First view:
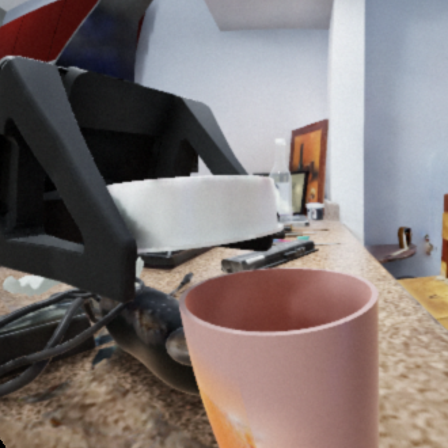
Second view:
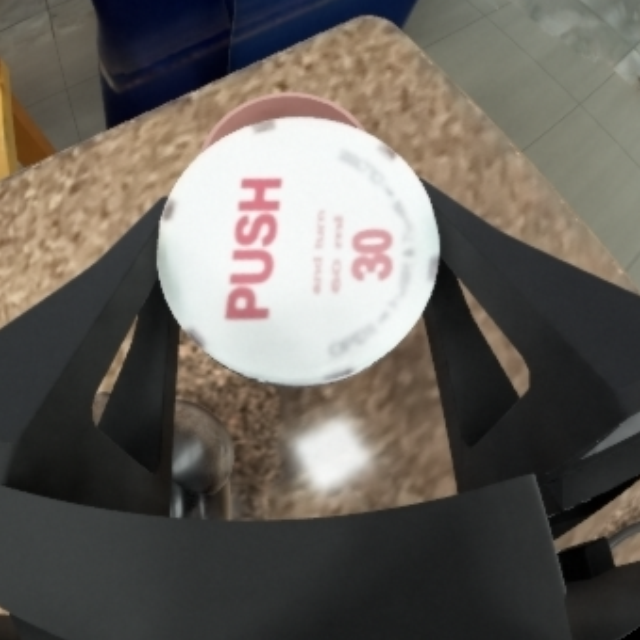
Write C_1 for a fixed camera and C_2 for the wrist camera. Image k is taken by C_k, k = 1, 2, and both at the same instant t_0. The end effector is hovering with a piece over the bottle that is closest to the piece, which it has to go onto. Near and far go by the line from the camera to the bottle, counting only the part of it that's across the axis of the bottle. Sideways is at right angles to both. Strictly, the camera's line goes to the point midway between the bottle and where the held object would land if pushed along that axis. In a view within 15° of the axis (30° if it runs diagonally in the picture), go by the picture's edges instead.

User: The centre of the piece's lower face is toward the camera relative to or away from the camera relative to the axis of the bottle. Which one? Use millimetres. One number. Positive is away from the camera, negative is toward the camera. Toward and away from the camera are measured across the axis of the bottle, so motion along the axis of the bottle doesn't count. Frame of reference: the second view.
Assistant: -30.8

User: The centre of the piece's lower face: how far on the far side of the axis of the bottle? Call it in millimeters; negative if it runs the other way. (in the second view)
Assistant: -30.8

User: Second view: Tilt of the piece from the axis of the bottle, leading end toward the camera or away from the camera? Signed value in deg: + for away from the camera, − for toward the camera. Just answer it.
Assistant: +4

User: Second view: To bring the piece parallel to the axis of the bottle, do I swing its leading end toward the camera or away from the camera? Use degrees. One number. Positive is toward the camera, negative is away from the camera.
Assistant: +4

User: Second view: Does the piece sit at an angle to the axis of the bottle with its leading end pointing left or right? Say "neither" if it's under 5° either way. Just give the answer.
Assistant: neither
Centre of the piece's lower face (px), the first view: (186, 236)
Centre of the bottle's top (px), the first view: (277, 291)
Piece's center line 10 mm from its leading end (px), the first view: (182, 201)
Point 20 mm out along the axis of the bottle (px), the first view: (273, 211)
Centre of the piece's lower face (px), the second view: (298, 256)
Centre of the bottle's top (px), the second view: (286, 163)
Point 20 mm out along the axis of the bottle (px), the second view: (282, 123)
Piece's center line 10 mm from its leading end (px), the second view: (297, 245)
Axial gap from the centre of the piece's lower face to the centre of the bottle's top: 12.2 mm
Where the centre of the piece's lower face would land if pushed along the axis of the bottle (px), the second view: (299, 270)
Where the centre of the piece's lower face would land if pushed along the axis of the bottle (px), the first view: (189, 277)
